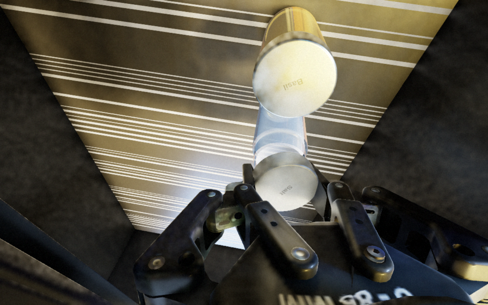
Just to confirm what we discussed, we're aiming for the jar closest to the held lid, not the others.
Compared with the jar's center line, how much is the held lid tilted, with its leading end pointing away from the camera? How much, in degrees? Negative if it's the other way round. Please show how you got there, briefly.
Leading end at (282, 177)
10 mm back along its center line: (284, 186)
If it were straight, that would be at (281, 188)
The difference has a component of 1.2 px towards the camera
At about 0.91 px/mm, that's 1.2 / 0.91 = 1.3 mm
Its back end leans asin(1.3 / 10) = 7° that way, so its leading end points away from the camera
Answer: 7
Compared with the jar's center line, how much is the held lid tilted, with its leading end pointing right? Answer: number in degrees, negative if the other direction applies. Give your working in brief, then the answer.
Leading end at (282, 177)
10 mm back along its center line: (284, 186)
If it were straight, that would be at (281, 188)
The difference has a component of 3.0 px right
At about 1.5 px/mm, that's 3.0 / 1.5 = 2.0 mm
Its back end leans asin(2.0 / 10) = 12° that way, so its leading end points left
Answer: -12
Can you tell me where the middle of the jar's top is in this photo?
(279, 152)
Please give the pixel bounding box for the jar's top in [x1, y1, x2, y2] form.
[252, 130, 306, 169]
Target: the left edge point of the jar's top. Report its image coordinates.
(252, 151)
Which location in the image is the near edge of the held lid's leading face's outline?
(282, 151)
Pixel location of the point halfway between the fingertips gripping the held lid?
(276, 172)
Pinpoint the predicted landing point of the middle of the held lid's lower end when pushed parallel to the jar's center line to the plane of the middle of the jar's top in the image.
(282, 155)
